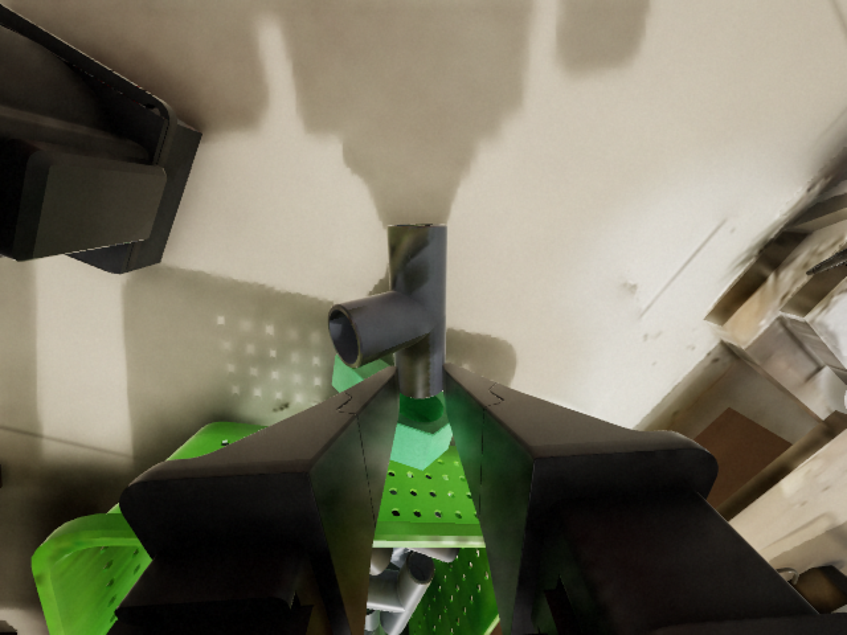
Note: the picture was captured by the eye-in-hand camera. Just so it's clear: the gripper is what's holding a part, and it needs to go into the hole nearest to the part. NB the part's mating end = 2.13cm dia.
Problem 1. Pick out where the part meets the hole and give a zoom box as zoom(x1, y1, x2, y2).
zoom(290, 160, 610, 480)
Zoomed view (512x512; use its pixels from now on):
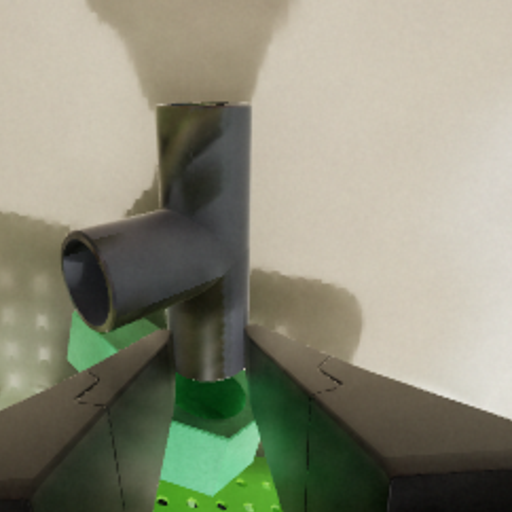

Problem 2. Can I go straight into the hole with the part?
No. Tilt the part's back end 14 degrees right, pivoting on its leading end. Move the part 1.8 mm right and 0.8 mm away from the camera. Then guide it straight in.

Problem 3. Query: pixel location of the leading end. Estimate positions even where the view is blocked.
(208, 358)

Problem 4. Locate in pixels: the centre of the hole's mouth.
(207, 390)

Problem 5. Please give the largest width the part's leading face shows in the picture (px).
79 px

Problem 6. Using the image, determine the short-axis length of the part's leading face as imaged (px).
45 px

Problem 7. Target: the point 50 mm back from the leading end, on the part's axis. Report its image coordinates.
(204, 172)

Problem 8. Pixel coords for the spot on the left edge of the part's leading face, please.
(170, 355)

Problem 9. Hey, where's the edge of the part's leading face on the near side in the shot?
(202, 382)

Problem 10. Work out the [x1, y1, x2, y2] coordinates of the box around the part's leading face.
[169, 337, 248, 382]

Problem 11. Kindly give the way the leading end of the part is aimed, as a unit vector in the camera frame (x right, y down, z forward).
[0.02, 0.94, 0.35]

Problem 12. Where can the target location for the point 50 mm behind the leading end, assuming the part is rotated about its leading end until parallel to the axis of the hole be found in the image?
(255, 178)

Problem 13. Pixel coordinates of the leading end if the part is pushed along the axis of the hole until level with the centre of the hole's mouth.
(200, 390)
